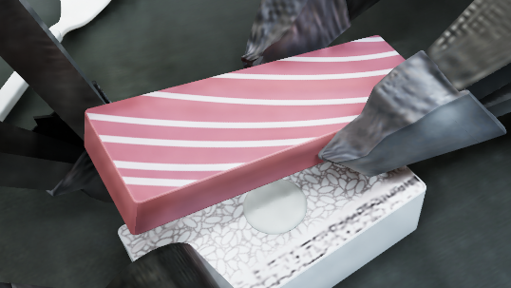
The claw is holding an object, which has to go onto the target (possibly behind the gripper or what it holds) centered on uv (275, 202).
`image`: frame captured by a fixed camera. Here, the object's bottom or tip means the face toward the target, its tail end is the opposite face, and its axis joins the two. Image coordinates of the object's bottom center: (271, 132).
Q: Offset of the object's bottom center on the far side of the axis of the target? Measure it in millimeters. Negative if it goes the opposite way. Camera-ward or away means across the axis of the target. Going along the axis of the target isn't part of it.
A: 4

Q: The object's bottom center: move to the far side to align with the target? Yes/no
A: No

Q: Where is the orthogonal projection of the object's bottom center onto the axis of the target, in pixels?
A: (269, 148)

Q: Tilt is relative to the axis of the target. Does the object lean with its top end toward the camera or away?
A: away

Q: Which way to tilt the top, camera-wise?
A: Toward the camera.

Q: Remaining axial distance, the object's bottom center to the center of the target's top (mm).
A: 22 mm

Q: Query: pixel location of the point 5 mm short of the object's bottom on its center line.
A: (275, 116)

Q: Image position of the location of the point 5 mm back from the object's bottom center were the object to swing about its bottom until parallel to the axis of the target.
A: (270, 118)

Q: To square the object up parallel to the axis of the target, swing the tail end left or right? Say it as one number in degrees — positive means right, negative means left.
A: -13

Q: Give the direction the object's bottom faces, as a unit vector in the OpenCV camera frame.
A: [-0.22, 0.70, 0.68]

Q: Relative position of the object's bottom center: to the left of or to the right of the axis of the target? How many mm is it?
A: Right, 1 mm

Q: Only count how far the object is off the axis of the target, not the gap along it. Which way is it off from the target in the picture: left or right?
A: Right

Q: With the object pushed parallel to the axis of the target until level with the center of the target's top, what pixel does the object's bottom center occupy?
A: (277, 187)
